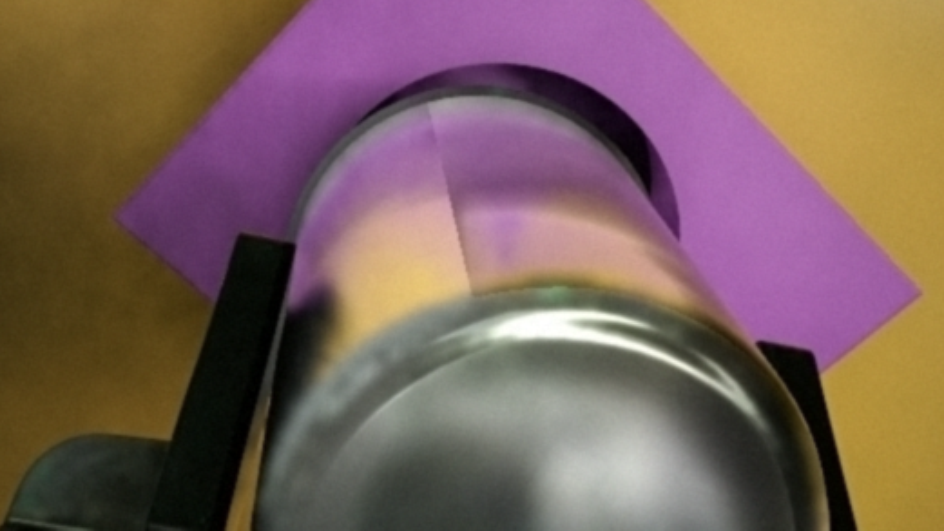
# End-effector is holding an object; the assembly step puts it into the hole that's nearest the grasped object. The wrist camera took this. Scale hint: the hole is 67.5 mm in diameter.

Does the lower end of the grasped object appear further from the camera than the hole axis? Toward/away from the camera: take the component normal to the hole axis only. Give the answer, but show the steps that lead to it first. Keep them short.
Leading end at (474,274), hole at (495,244)
Gap along the axis ≈ 9.4 mm
Pushed straight in, it lands at (475,254)
Its miss has a component of 10.4 px further from the camera
Scale that way ≈ 5.02 px/mm
Offset = 10.4 / 5.02 = 2.1 mm
=> Yes
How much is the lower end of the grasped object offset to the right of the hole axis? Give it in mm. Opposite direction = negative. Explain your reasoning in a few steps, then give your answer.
Leading end at (474,274), hole at (495,244)
Gap along the axis ≈ 9.4 mm
Pushed straight in, it lands at (475,254)
Its miss has a component of 20.2 px to the left
Scale that way ≈ 5.4 px/mm
Offset = 20.2 / 5.4 = 3.7 mm
=> -3.7
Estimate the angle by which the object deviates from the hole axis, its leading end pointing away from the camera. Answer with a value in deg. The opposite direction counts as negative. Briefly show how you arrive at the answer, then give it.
If it were straight, the object would be seen about 23° from end-on
It's seen about 17° from end-on
Its tail end leans 23 - 17 = 6° nearer to the camera, so its leading end points further from the camera
=> 6
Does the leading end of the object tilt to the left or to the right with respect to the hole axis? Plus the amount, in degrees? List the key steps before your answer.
Leading end at (474,274)
50 mm back along its center line: (502,386)
If it were straight, that would be at (468,425)
The difference has a component of 33.4 px to the right
At about 7.81 px/mm, that's 33.4 / 7.81 = 4.3 mm
Its tail end leans asin(4.3 / 50) = 5° that way, so its leading end points to the left
=> Left, 5°
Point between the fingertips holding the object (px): (516,315)
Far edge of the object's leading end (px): (474,448)
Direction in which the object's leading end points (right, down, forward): [-0.05, -0.22, 0.97]
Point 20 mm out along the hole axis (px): (496,288)
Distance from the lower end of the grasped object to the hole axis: 4.3 mm
